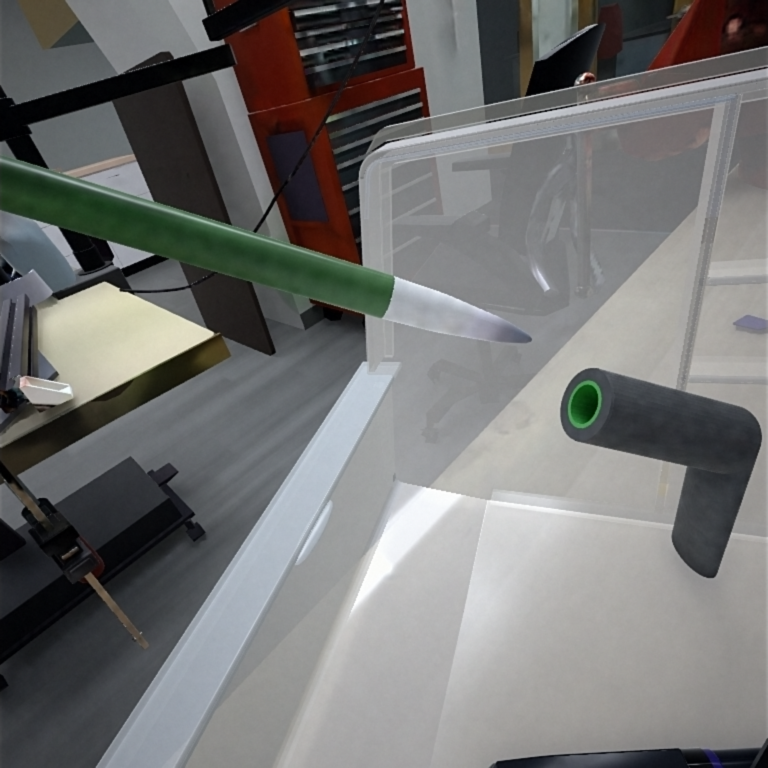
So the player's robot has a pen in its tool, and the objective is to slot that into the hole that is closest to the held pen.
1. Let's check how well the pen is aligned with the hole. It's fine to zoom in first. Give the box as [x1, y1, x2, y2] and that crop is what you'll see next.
[330, 150, 700, 520]
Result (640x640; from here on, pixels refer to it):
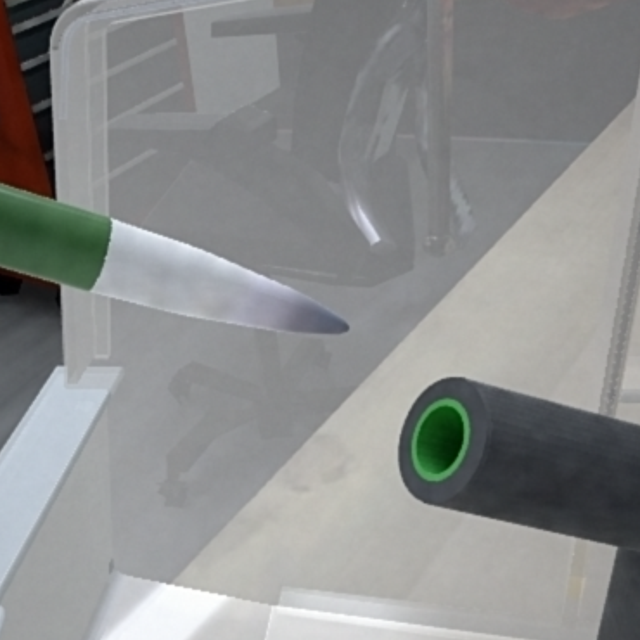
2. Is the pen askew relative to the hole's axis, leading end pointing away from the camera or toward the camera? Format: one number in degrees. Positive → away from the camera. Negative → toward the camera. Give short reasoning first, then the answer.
Leading end at (347, 328)
30 mm back along its center line: (114, 259)
If it were straight, that would be at (113, 264)
The difference has a component of 0.8 px away from the camera
At about 1.91 px/mm, that's 0.8 / 1.91 = 0.4 mm
Its back end leans asin(0.4 / 30) = 1° that way, so its leading end points toward the camera
So: -1
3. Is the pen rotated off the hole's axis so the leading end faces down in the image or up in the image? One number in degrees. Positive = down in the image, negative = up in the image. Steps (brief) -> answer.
Leading end at (347, 328)
30 mm back along its center line: (114, 259)
If it were straight, that would be at (113, 264)
The difference has a component of 5.4 px up in the image
At about 9.0 px/mm, that's 5.4 / 9.0 = 0.6 mm
Its back end leans asin(0.6 / 30) = 1° that way, so its leading end points down in the image
So: 1
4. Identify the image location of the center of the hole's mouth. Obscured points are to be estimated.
(439, 439)
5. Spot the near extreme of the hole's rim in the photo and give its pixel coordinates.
(461, 447)
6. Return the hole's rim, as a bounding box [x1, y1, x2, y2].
[416, 405, 464, 474]
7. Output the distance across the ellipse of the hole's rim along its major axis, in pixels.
70
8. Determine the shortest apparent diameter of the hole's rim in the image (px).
45
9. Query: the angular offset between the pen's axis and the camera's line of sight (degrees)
62
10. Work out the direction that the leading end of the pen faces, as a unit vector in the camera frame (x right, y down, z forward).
[0.95, 0.24, 0.21]
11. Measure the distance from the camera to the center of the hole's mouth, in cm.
10.9 cm
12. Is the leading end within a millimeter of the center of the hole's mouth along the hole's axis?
no
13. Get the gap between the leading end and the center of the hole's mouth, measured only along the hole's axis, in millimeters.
16.6
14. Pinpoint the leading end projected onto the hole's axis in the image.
(323, 411)
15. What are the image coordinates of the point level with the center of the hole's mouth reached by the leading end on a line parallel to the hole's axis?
(463, 360)
